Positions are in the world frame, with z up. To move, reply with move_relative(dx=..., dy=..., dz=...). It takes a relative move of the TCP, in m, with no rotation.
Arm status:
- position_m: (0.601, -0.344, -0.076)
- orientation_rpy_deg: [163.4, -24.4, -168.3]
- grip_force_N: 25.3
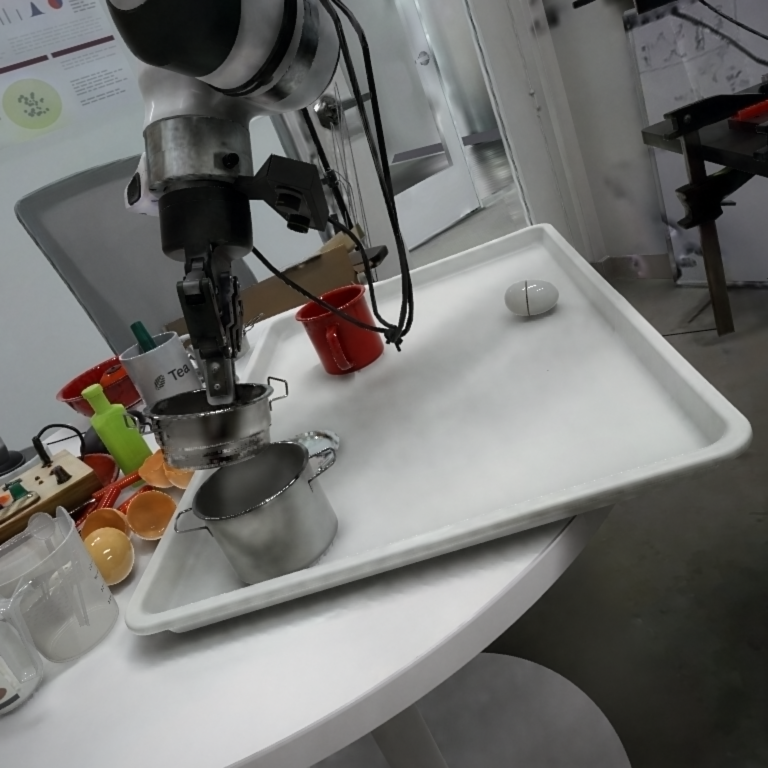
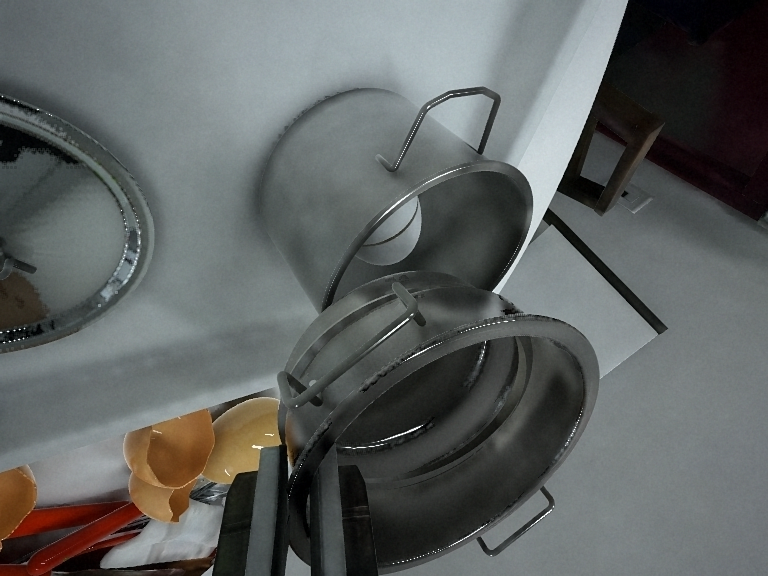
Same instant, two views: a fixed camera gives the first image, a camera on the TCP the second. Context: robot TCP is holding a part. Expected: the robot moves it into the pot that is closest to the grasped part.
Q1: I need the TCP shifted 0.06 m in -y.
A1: move_relative(dx=0.000, dy=-0.060, dz=0.000)
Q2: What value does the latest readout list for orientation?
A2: [163.4, -24.4, -168.3]
